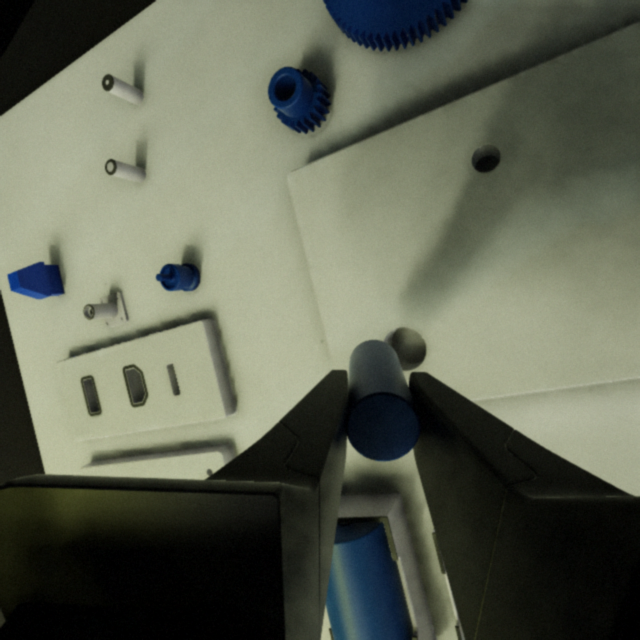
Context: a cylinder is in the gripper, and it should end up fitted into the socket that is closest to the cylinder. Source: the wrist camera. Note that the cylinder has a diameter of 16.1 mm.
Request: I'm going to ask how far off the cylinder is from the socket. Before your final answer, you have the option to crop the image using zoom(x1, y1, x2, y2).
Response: zoom(210, 220, 510, 520)
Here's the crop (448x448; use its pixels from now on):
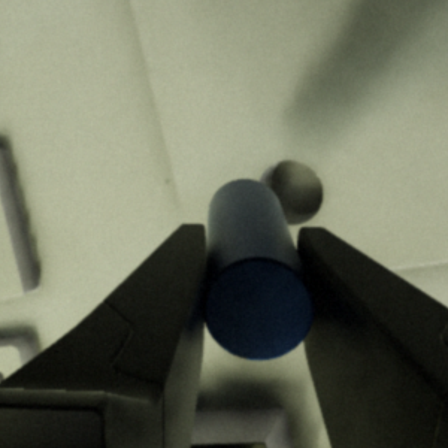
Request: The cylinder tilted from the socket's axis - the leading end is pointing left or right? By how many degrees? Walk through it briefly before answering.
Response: Leading end at [244, 213]
30 mm back along its center line: [251, 263]
If it were straight, that would be at [195, 245]
The difference has a component of 53.0 px right
At about 5.44 px/mm, that's 53.0 / 5.44 = 9.7 mm
Its tail end leans asin(9.7 / 30) = 19° that way, so its leading end points left
Answer: left, 19 degrees
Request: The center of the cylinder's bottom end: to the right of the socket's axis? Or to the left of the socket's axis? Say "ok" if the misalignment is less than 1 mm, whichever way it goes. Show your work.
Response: Leading end at [244, 213], socket at [289, 192]
Gap along the axis ≈ 27.0 mm
Pushed straight in, it lands at [274, 194]
Its miss has a component of 15.2 px left
Scale that way ≈ 3.83 px/mm
Offset = 15.2 / 3.83 = 4.0 mm
Answer: left
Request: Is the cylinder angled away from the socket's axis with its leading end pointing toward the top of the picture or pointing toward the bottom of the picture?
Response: up
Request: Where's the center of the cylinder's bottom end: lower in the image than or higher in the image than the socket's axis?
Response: lower
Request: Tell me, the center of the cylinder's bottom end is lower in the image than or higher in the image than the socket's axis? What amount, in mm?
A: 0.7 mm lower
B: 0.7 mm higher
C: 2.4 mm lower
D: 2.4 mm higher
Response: A
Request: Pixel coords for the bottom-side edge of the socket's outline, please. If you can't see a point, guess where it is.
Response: [289, 224]
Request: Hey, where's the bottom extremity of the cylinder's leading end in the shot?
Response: [244, 248]
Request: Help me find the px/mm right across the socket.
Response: 3.9
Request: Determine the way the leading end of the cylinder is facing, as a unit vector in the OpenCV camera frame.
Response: [0.08, -0.19, 0.98]
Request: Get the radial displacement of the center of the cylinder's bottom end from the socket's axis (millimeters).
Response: 4.0 mm
